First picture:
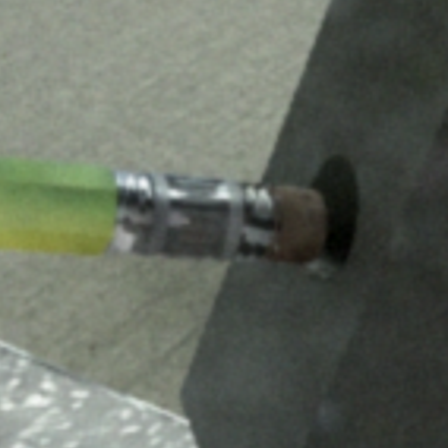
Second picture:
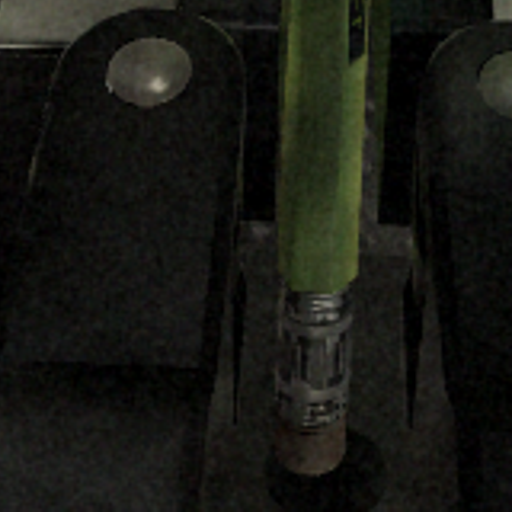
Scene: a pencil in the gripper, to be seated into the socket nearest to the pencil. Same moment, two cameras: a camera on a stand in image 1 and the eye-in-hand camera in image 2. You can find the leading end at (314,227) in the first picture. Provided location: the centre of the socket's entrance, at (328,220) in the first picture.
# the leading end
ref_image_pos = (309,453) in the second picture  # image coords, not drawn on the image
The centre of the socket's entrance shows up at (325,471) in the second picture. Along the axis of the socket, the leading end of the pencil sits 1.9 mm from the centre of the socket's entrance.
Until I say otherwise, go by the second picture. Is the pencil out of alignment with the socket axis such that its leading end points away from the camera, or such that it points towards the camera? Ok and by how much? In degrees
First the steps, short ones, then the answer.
If it were straight, the pencil would be seen about 47° from end-on
It's seen about 51° from end-on
Its back end leans 51 - 47 = 4° away from the camera, so its leading end points towards the camera
Answer: 4° towards

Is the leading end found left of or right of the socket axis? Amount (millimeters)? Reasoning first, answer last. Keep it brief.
Leading end at (309,453), socket at (325,471)
Gap along the axis ≈ 1.9 mm
Pushed straight in, it lands at (308,469)
Its miss has a component of 17.5 px left
Scale that way ≈ 10.26 px/mm
Offset = 17.5 / 10.26 = 1.7 mm
Answer: 1.7 mm left

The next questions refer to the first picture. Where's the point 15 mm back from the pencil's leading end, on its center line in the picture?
(155,214)

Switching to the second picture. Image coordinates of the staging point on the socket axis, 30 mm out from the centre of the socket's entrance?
(341,204)

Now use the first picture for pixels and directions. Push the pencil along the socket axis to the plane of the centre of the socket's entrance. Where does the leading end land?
(333,230)

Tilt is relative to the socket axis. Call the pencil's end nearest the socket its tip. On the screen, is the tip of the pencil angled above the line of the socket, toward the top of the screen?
Yes

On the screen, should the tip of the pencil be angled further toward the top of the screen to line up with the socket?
No
